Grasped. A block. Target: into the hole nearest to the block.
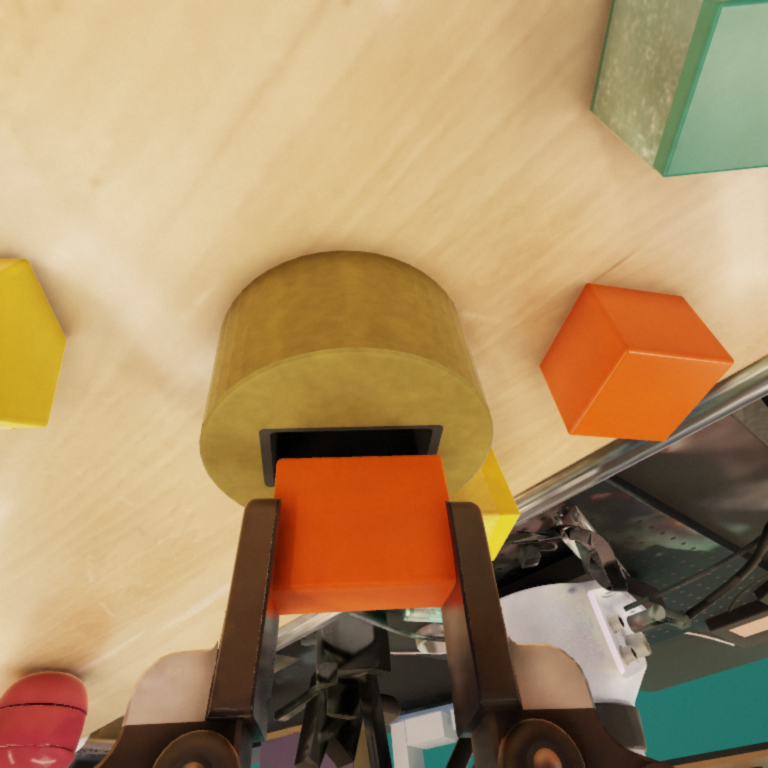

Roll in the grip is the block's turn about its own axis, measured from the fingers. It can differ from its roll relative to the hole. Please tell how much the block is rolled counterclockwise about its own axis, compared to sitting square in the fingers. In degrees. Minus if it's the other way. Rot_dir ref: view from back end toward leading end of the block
2
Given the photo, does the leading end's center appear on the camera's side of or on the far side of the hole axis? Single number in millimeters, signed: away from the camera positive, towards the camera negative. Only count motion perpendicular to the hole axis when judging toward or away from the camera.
-2.1
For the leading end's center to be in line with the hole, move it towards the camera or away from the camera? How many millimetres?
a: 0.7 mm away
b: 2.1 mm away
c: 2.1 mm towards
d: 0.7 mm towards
b
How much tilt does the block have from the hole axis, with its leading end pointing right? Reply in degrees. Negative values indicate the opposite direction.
1
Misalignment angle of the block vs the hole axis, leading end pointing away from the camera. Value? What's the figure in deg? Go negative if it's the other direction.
1
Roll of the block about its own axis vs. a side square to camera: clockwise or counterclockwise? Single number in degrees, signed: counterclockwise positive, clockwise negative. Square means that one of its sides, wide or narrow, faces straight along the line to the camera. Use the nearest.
-3
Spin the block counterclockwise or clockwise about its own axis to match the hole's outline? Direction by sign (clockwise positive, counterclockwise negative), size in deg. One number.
1
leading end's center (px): (358, 479)
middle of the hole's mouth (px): (350, 457)
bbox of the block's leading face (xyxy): [275, 452, 442, 503]
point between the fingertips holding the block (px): (364, 516)
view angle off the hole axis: 54°
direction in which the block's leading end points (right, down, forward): [-0.07, -0.70, 0.71]
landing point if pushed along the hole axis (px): (356, 451)
